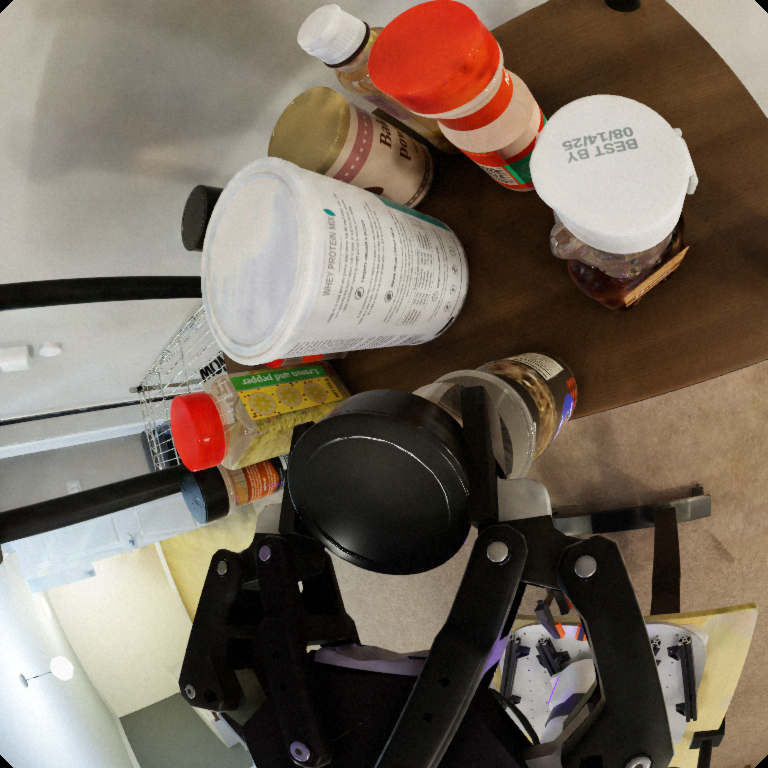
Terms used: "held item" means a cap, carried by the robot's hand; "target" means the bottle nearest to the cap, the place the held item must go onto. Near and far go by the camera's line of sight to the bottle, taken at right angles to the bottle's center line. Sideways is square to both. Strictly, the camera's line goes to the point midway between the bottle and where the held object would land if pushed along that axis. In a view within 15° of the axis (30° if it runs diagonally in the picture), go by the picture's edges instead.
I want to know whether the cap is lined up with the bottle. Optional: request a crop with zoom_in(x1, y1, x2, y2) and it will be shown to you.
zoom_in(300, 300, 620, 620)
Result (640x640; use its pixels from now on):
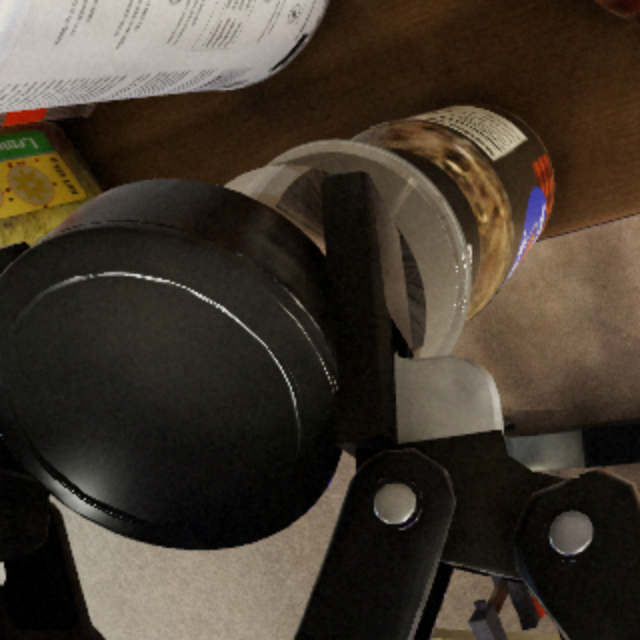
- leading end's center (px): [188, 341]
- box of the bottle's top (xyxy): [224, 141, 467, 401]
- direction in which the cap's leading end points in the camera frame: [0.32, -0.29, 0.90]
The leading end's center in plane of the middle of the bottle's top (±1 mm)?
no
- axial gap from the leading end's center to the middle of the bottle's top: 40 mm
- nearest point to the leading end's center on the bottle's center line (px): [219, 347]
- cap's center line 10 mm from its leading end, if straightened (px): [145, 363]
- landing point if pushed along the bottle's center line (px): [310, 273]
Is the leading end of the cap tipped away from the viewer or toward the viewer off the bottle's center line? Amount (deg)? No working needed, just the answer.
10° away
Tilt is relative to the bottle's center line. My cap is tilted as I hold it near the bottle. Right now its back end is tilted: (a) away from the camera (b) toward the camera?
b
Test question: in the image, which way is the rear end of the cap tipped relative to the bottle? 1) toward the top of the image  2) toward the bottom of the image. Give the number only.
2
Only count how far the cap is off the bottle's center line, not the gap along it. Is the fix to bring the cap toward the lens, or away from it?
Toward the lens, 5 mm.
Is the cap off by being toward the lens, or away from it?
Away from the lens, 5 mm.
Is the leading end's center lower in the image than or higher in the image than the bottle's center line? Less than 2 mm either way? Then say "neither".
higher
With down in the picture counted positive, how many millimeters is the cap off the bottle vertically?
-3 mm
